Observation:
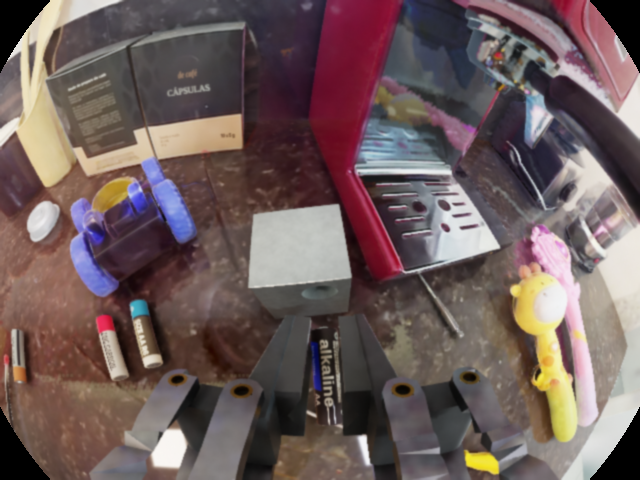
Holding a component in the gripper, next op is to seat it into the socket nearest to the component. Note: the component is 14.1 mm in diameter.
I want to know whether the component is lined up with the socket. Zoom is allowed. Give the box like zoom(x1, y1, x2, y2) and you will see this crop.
zoom(260, 230, 470, 440)
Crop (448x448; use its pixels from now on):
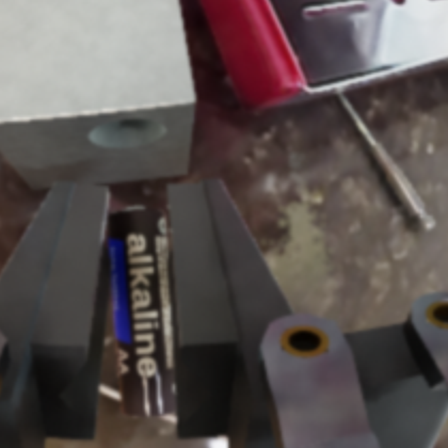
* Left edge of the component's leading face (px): (107, 210)
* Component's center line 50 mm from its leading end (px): (152, 410)
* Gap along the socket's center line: 20 mm
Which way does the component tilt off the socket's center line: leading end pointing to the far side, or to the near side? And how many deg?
Near side, 4°
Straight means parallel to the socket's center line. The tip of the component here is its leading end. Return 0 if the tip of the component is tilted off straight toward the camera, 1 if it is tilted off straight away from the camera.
0
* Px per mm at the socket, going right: 3.9
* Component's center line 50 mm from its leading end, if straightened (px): (155, 413)
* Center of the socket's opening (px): (127, 134)
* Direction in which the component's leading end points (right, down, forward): [-0.08, -0.87, 0.49]
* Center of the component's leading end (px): (135, 207)
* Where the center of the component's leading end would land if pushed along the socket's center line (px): (127, 133)
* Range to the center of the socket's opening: 13.7 cm
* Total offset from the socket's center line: 0 mm
